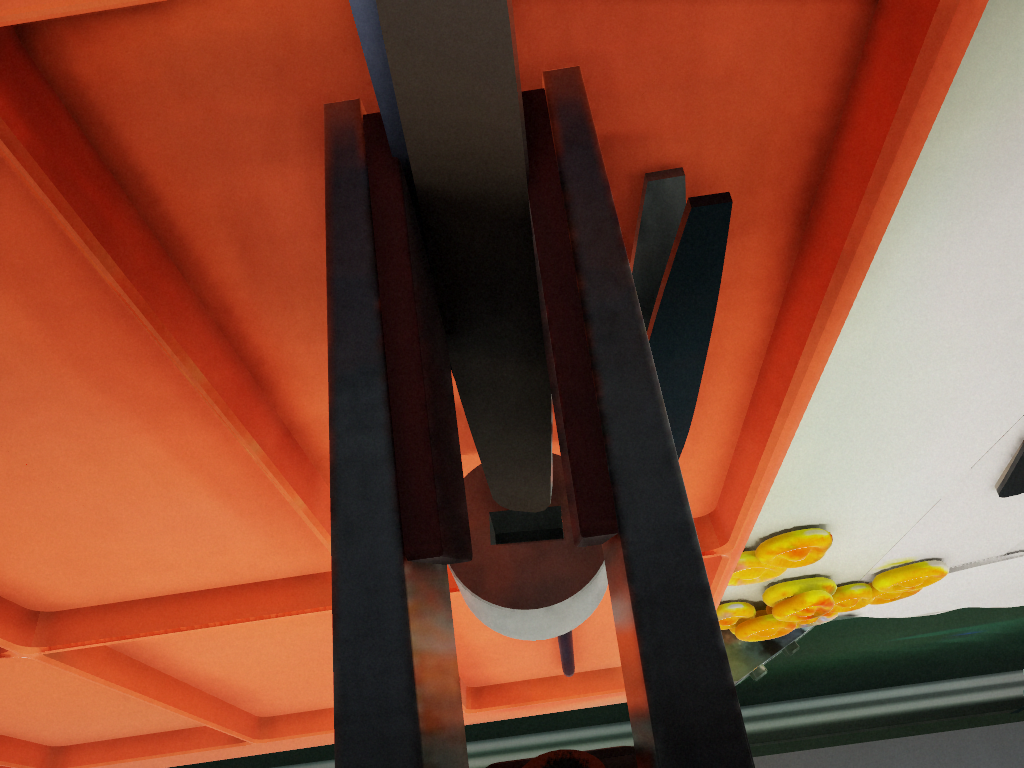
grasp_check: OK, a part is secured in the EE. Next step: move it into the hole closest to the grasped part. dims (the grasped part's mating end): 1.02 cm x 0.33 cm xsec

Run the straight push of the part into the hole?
Not yet. Roll the part 11° counterclockwise, as seen from its rear end. Then slide it straight in.
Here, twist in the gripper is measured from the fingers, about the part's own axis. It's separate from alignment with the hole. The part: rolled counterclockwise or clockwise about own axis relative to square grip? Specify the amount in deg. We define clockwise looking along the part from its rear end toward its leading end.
Clockwise, 14°
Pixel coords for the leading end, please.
x=524, y=502
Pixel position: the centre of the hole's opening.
x=526, y=525
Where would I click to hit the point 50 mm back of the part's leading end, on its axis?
x=489, y=323
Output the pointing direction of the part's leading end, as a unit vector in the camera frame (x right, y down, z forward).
[0.09, 0.55, 0.83]
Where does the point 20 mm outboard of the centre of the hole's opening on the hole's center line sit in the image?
x=516, y=476
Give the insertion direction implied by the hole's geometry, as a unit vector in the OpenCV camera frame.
[0.09, 0.54, 0.84]
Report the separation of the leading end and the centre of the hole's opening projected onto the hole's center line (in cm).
0.98 cm
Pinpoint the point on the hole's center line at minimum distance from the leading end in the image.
x=521, y=502
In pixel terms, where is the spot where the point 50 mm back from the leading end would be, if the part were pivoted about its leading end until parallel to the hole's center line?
x=492, y=325
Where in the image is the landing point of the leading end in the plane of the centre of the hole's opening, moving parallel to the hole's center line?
x=528, y=524
